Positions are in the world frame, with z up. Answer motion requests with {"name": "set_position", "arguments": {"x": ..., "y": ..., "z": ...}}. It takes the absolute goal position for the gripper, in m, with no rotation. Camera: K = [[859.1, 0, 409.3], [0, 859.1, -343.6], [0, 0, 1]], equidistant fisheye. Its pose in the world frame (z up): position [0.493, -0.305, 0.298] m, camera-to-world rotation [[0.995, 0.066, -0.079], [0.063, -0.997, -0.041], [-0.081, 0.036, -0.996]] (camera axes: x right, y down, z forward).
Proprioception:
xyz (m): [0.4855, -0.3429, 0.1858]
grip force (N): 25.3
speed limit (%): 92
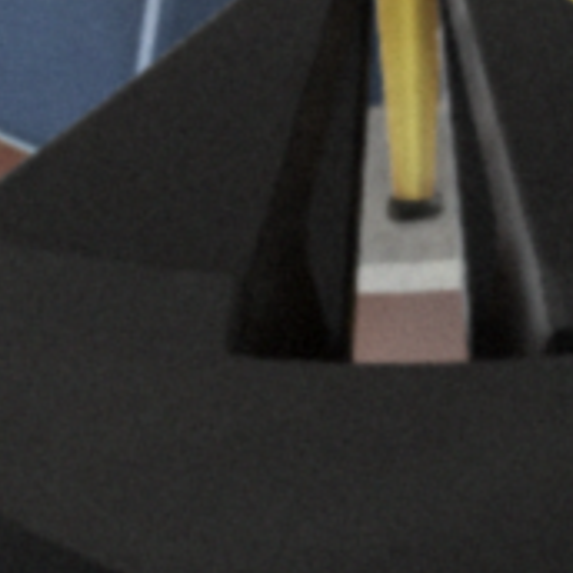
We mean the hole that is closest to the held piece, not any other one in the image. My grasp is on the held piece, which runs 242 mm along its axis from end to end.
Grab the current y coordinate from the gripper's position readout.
-0.3429

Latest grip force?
25.3 N

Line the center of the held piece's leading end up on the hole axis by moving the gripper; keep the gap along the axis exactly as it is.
{"name": "set_position", "arguments": {"x": 0.4827, "y": -0.3424, "z": 0.1828}}
